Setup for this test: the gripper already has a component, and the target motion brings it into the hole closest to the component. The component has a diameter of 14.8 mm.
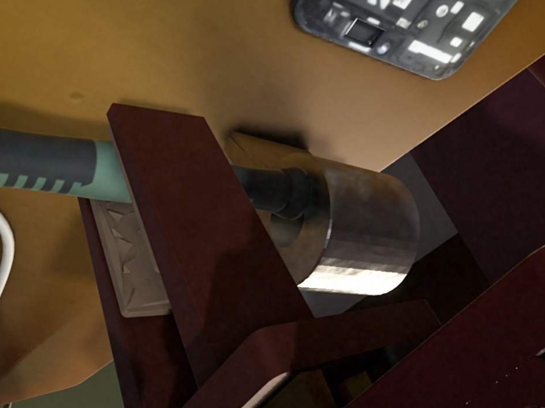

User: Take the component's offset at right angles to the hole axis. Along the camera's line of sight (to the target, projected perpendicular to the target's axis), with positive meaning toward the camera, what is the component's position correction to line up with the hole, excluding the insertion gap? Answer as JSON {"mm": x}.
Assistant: {"mm": -4}
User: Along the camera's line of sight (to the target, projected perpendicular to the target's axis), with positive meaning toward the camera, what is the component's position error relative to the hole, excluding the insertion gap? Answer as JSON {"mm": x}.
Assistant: {"mm": 4}
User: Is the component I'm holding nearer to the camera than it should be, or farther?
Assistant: It's nearer than it should be.
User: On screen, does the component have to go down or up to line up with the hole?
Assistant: Down
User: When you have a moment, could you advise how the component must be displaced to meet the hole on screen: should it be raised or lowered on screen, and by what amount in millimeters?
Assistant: Lowered, 8 mm
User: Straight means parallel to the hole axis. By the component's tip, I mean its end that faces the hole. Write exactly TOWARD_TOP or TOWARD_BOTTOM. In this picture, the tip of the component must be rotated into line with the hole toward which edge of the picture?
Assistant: TOWARD_BOTTOM
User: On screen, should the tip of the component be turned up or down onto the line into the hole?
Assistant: down
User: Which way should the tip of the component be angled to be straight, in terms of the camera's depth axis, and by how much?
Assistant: Toward the camera, 4°
